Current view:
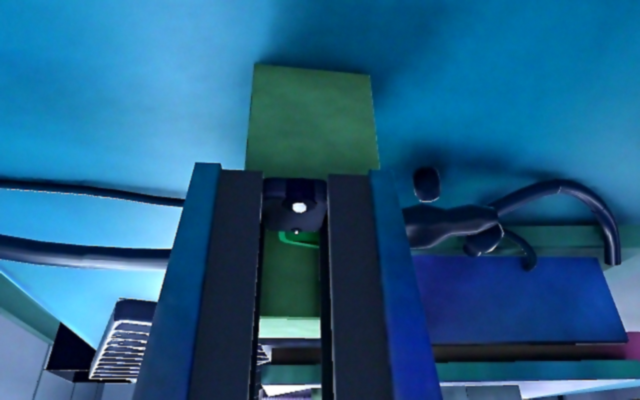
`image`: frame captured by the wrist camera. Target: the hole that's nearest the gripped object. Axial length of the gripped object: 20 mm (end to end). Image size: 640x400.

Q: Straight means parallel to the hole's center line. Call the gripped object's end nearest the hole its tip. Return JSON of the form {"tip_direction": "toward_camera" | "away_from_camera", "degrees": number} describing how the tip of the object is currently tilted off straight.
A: {"tip_direction": "away_from_camera", "degrees": 5}

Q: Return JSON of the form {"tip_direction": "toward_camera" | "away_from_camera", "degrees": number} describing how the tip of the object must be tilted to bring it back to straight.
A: {"tip_direction": "toward_camera", "degrees": 5}

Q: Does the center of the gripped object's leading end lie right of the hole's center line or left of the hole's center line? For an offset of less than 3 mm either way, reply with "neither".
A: left

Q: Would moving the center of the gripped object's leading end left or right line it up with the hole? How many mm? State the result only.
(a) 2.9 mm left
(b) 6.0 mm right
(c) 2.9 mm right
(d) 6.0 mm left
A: b

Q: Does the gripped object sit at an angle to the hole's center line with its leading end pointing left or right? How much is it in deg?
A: 1 degree right

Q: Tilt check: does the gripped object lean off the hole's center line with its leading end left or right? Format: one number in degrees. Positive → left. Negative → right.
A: -1
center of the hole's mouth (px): (317, 233)
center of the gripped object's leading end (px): (291, 225)
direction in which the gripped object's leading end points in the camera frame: [-0.10, 0.42, 0.90]
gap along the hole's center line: 2.6 mm
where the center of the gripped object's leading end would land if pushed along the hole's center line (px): (291, 230)
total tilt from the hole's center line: 5 degrees
